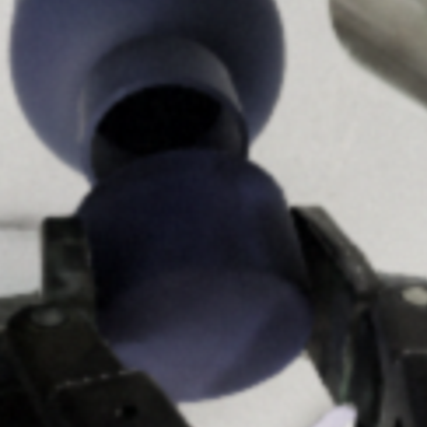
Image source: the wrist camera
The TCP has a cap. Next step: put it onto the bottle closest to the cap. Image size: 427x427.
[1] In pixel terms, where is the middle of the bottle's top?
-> [165, 152]
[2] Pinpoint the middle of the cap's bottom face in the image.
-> [179, 226]
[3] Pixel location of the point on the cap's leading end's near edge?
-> [165, 148]
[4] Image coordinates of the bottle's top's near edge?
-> [151, 76]
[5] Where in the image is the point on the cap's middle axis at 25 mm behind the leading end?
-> [197, 333]
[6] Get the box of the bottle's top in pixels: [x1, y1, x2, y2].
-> [80, 76, 249, 221]
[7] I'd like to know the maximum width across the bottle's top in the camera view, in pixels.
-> 169 px
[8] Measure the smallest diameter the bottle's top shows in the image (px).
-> 144 px
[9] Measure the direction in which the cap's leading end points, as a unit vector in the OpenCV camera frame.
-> [-0.02, -0.71, 0.71]
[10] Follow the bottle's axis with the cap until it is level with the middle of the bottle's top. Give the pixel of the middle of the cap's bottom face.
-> [167, 158]
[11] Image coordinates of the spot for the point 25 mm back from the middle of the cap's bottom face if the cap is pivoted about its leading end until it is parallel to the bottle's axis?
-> [193, 312]
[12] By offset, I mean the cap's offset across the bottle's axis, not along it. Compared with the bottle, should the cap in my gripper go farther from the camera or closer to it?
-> It should go closer to the camera.
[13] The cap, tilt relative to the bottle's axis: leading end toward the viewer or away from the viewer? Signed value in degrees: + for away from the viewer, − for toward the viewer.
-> -13
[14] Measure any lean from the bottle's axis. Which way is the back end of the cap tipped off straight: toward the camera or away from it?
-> The back end is tipped away from the camera.
